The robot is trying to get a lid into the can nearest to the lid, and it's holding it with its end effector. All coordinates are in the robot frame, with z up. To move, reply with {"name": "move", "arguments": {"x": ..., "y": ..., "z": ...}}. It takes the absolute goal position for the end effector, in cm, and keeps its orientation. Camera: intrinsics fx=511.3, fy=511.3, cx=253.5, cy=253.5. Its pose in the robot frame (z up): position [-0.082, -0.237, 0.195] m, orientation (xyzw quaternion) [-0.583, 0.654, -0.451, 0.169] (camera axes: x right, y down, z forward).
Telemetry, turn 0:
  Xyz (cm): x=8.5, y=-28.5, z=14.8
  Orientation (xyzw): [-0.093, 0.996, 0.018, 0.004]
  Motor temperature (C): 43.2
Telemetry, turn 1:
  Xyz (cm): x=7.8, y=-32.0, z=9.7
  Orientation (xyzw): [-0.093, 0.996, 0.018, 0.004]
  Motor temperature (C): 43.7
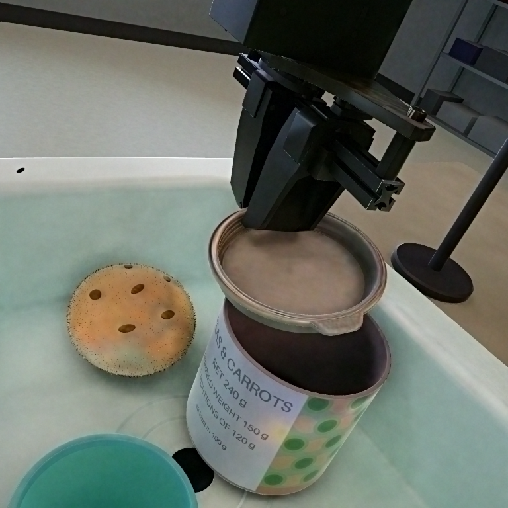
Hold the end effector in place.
{"name": "move", "arguments": {"x": 7.8, "y": -32.0, "z": 9.7}}
